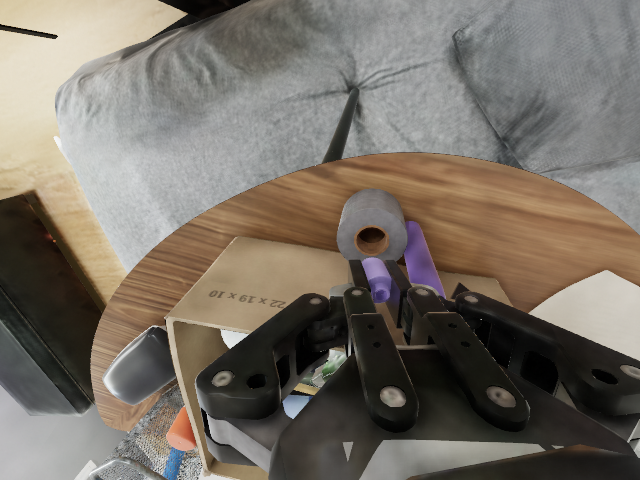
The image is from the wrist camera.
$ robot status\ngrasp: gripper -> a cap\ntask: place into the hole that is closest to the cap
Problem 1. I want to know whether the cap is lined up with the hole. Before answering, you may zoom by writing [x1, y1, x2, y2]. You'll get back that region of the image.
[330, 200, 440, 310]
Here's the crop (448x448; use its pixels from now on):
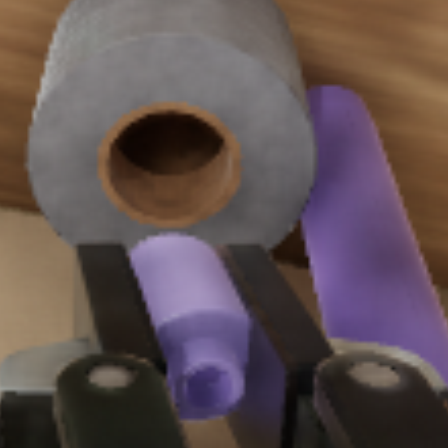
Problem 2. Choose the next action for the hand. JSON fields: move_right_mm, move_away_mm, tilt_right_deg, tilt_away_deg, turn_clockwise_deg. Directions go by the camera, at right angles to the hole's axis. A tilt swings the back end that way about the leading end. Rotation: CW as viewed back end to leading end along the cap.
{"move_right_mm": -0.2, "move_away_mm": 0.0, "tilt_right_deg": -10, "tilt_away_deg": 2, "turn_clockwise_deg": 0}
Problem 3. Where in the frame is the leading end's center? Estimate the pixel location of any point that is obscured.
(168, 279)
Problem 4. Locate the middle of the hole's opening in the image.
(168, 166)
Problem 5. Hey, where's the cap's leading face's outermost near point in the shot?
(169, 231)
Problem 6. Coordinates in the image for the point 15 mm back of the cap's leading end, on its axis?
(188, 339)
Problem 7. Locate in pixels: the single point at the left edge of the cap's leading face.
(113, 283)
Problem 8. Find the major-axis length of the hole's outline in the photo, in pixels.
125
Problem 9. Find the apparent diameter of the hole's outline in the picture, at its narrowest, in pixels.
107
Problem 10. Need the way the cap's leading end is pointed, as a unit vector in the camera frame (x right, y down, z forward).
[-0.02, -0.44, 0.90]
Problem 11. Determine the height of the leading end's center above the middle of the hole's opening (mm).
34.2
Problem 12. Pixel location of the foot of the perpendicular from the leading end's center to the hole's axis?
(167, 279)
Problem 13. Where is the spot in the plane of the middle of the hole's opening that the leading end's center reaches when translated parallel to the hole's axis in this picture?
(170, 166)
